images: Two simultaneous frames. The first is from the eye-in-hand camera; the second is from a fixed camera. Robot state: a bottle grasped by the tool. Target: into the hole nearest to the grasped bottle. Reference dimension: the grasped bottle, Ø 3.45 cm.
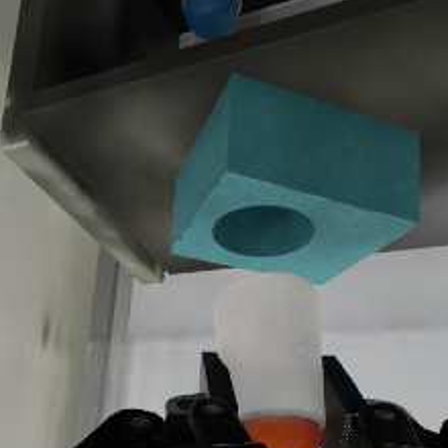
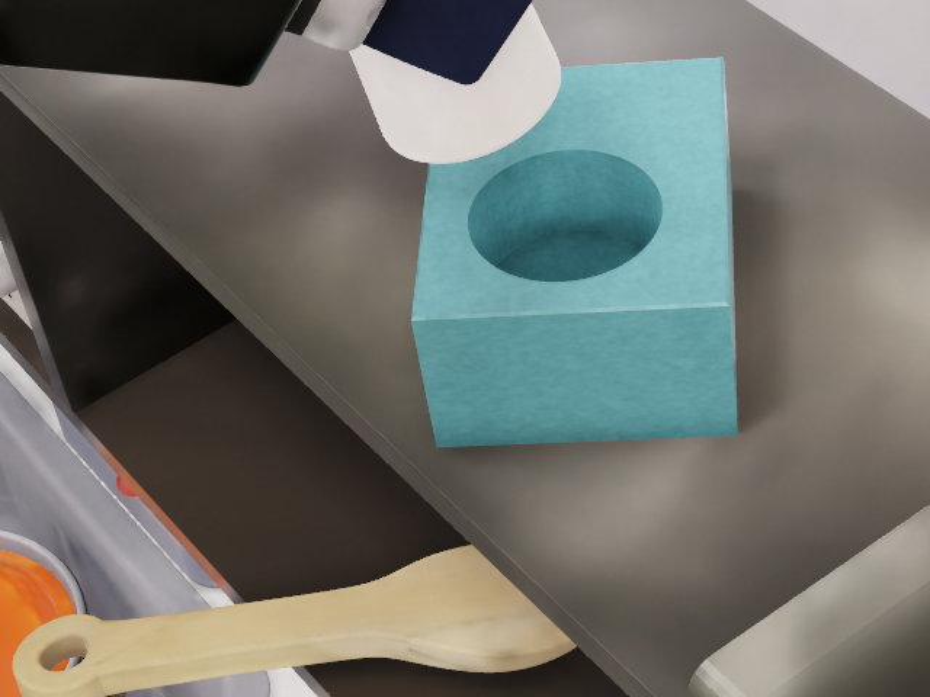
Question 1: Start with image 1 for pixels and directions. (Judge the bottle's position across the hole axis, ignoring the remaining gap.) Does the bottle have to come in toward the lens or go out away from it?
out
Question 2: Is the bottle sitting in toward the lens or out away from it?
in
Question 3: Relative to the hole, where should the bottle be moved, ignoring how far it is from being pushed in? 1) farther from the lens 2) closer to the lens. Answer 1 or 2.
1
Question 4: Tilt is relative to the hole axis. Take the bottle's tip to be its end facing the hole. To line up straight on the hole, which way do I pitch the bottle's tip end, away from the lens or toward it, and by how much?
Toward the lens, 11°
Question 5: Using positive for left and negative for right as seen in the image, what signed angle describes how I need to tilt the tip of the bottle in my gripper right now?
-5°
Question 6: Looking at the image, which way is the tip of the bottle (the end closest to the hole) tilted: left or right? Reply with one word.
left
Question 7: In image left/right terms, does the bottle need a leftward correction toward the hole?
Yes
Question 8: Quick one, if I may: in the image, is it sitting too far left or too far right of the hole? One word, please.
right
